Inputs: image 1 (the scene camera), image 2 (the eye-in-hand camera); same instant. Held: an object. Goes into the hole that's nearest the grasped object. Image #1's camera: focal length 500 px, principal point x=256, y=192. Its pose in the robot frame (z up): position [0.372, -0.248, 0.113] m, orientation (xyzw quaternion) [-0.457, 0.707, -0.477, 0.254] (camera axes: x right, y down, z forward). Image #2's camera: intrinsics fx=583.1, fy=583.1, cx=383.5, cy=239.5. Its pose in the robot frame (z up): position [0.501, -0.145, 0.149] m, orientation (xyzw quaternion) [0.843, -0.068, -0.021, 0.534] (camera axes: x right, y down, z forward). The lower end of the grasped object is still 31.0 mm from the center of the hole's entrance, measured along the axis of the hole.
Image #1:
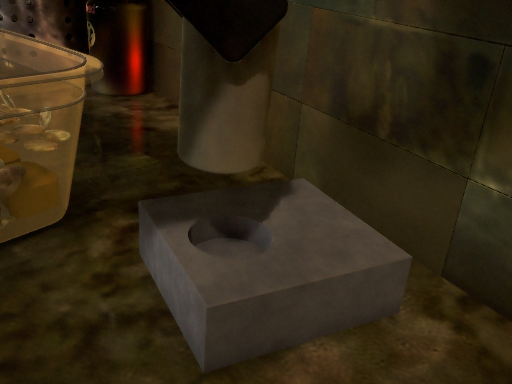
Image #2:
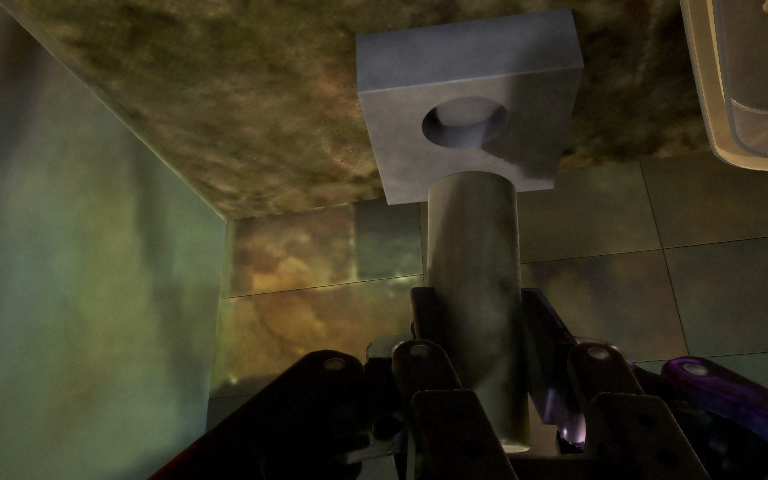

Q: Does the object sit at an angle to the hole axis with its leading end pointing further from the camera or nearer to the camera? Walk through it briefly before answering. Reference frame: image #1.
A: If it were straight, the object would be seen about 69° from end-on
It's seen about 65° from end-on
Its rear end leans 69 - 65 = 4° nearer to the camera, so its leading end points further from the camera
Answer: further
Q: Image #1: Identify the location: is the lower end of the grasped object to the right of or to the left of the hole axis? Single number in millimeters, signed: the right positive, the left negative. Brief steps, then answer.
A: Leading end at x=220, y=155, hole at x=230, y=234
Gap along the axis ≈ 31.0 mm
Pushed straight in, it lands at x=216, y=238
Its miss has a component of 14.4 px to the left
Scale that way ≈ 2.85 px/mm
Offset = 14.4 / 2.85 = 5.1 mm
Answer: -5.1
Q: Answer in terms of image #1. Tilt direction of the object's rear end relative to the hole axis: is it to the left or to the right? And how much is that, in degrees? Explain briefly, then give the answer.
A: Leading end at x=220, y=155
20 mm back along its center line: x=225, y=95
If it were straight, that would be at x=223, y=94
The difference has a component of 2.1 px to the right
At about 3.29 px/mm, that's 2.1 / 3.29 = 0.6 mm
Its rear end leans asin(0.6 / 20) = 2° that way, so its leading end points to the left
Answer: 2° right
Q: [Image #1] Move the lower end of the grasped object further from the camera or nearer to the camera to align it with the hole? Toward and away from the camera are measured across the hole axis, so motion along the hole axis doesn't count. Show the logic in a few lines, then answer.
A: Image #1: leading end at x=220, y=155, hole at x=230, y=234
Image #2: leading end at x=471, y=192, hole at x=464, y=124
Let g be the gap along the axis, d the offset away from image #1's camera, and s the offset to the right in image #1
s ≈ -5.1 mm
In image #1 it looks 25.3 mm out along the axis: 0.87 g + 0.5 d + 0.01 s = 25.3
In image #2 it looks -0.4 mm across the axis (right is positive): 0.88 d - 0.48 s = -0.4
Solving: g = 31.0 mm, d = -3.2 mm
Answer: further
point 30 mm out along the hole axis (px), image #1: x=235, y=155
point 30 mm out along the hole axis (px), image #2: x=473, y=198
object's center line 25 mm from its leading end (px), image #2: x=473, y=264
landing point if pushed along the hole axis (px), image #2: x=462, y=113
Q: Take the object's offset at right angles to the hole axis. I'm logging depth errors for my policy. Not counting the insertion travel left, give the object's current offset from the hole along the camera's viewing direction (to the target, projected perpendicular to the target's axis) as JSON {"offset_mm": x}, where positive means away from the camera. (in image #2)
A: {"offset_mm": -6.0}
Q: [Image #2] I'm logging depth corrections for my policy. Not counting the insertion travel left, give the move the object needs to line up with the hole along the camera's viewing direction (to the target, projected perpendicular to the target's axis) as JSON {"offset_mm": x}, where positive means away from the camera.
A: {"offset_mm": 6.0}
